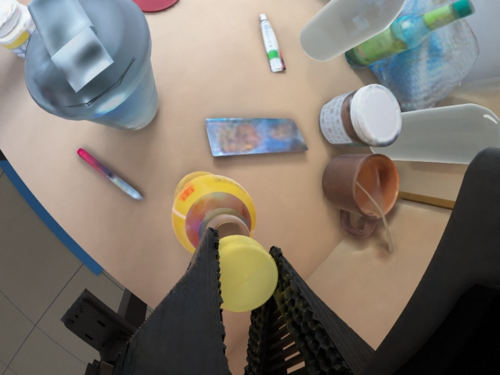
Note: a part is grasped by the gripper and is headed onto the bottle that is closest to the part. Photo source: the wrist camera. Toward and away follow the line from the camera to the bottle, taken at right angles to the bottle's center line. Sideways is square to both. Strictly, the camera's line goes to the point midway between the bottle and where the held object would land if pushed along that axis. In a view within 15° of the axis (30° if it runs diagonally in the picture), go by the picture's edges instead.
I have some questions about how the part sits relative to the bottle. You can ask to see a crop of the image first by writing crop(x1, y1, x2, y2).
crop(160, 210, 280, 330)
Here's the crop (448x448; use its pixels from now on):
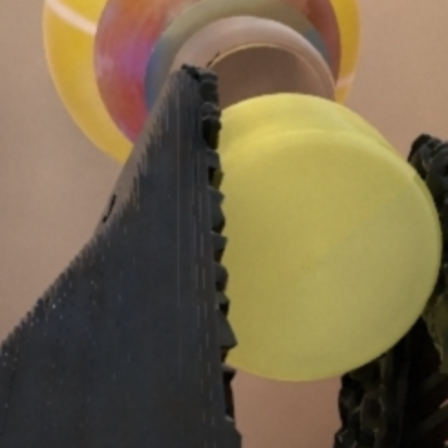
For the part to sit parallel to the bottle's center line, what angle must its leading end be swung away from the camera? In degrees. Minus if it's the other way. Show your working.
If it were straight, the part would be seen about 27° from end-on
It's seen about 22° from end-on
Its back end leans 27 - 22 = 5° towards the camera, so its leading end points away from the camera
Final answer: -5
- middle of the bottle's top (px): (258, 114)
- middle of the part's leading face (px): (282, 214)
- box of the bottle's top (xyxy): [179, 37, 335, 187]
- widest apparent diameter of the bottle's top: 160 px
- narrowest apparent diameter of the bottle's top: 147 px
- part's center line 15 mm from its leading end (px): (308, 258)
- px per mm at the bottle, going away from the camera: 6.0
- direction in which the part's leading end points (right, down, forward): [-0.24, -0.02, 0.97]
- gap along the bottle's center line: 34.9 mm
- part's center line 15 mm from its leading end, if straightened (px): (314, 268)
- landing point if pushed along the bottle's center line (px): (231, 126)
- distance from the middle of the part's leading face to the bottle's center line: 4.6 mm
